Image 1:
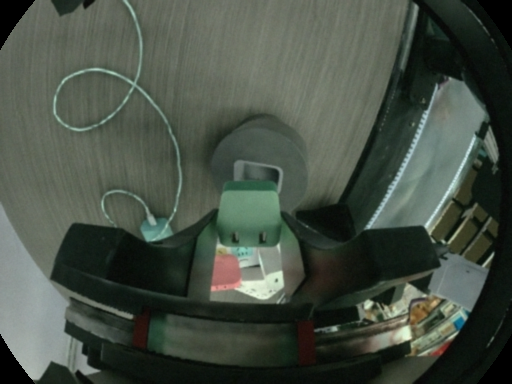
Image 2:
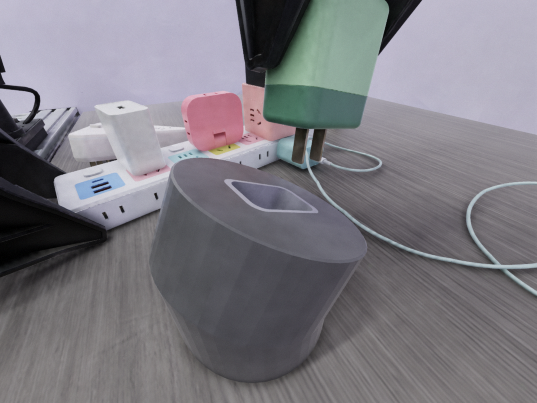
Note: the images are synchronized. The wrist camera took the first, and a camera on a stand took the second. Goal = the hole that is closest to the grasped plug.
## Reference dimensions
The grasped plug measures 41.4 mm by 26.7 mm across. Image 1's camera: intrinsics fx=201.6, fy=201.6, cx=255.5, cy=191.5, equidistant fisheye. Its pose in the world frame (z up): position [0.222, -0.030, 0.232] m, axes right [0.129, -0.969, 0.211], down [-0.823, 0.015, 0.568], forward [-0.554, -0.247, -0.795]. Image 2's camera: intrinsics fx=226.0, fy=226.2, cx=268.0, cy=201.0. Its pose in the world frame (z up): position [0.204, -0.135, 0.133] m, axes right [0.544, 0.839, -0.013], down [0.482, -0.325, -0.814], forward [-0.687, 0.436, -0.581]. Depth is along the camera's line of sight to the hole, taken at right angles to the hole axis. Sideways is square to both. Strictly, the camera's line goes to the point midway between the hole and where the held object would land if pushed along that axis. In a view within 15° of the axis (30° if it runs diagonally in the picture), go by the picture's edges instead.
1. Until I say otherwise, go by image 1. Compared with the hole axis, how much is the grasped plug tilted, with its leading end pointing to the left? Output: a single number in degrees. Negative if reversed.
17
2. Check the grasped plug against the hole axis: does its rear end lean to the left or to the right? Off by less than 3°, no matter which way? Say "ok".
Right
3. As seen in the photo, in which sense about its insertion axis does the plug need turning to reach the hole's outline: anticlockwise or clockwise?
clockwise
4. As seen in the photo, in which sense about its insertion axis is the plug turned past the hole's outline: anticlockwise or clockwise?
anticlockwise
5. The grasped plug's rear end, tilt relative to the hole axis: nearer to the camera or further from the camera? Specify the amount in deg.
Further, 1°
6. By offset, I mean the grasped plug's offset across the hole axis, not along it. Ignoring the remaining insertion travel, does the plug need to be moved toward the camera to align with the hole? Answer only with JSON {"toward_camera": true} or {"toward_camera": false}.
{"toward_camera": false}
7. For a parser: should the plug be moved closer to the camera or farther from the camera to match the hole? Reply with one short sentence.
It should be moved farther from the camera.
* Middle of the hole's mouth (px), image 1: [257, 177]
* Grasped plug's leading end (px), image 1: [250, 180]
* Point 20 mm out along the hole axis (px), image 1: [251, 188]
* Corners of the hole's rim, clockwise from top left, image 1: [237, 161], [280, 169], [276, 194], [236, 186]
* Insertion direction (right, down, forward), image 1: [0.26, -0.51, 0.82]
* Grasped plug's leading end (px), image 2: [306, 161]
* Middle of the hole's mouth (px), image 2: [274, 196]
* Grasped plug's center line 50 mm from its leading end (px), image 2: [328, 29]
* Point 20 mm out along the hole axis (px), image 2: [289, 160]
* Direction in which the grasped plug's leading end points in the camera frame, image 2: [-0.10, 0.91, 0.41]
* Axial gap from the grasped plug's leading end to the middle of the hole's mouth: 23.4 mm
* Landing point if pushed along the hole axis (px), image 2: [286, 205]
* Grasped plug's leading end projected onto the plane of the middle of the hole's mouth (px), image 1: [257, 169]
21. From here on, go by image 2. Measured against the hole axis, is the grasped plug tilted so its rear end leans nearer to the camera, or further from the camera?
Nearer
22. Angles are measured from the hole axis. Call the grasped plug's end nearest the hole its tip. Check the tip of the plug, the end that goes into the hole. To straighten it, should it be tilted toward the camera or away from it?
Toward the camera
